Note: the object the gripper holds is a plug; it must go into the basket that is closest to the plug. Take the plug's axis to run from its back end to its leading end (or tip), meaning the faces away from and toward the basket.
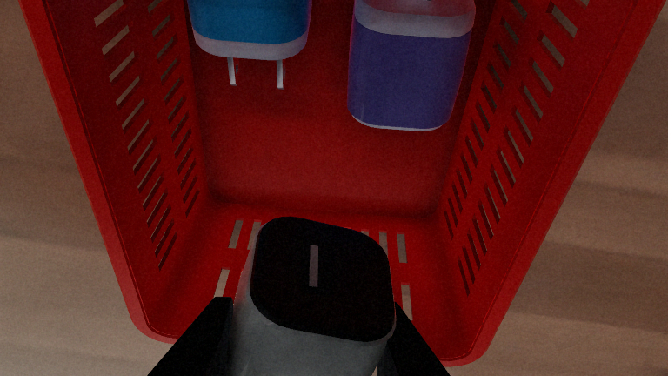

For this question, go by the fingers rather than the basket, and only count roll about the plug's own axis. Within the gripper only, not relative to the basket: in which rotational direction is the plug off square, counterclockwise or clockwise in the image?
Clockwise
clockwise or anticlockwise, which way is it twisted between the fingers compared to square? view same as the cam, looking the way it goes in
clockwise
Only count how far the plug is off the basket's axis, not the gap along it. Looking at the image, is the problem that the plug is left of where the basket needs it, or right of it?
It's left of it.
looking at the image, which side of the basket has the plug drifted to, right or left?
left
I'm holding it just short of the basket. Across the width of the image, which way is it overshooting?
To the left.
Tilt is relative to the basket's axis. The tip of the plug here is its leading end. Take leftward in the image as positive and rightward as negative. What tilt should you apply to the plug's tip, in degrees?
-3°
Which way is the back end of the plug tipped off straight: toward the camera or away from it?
The back end is tipped toward the camera.
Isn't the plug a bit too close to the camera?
No
